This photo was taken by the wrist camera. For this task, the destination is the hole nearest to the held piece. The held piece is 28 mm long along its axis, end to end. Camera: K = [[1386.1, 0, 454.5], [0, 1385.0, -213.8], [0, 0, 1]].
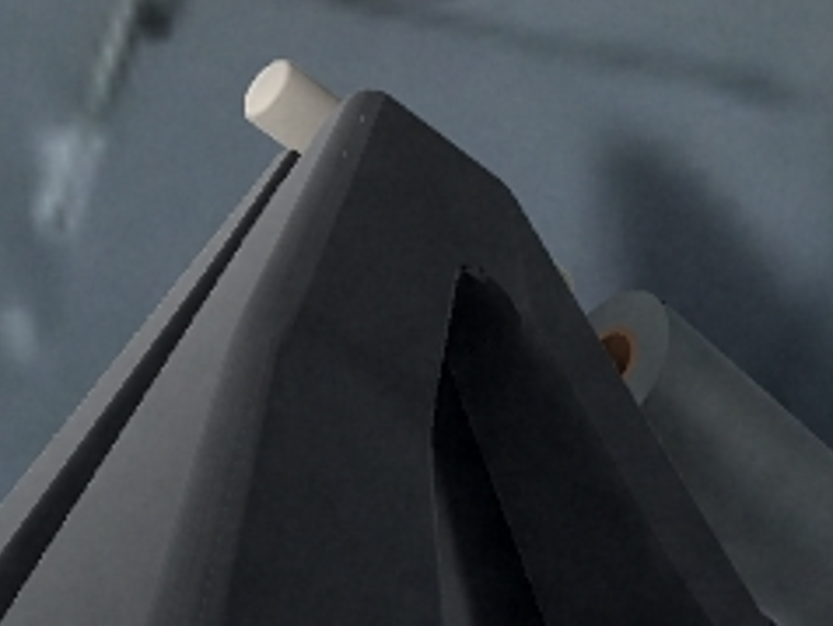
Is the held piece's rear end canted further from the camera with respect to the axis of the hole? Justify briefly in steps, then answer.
Leading end at (554, 303)
20 mm back along its center line: (353, 152)
If it were straight, that would be at (355, 131)
The difference has a component of 9.5 px nearer to the camera
At about 5.39 px/mm, that's 9.5 / 5.39 = 1.8 mm
Its rear end leans asin(1.8 / 20) = 5° that way, so its leading end points further from the camera
Answer: no
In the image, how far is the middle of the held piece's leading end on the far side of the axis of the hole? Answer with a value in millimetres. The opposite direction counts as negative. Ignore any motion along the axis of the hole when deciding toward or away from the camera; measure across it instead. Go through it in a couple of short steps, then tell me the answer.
Leading end at (554, 303), hole at (604, 365)
Gap along the axis ≈ 12.6 mm
Pushed straight in, it lands at (670, 402)
Its miss has a component of 75.3 px nearer to the camera
Scale that way ≈ 7.99 px/mm
Offset = 75.3 / 7.99 = 9.4 mm
Answer: -9.4
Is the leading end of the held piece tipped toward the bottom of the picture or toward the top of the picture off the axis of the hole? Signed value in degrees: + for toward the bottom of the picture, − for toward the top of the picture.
-3
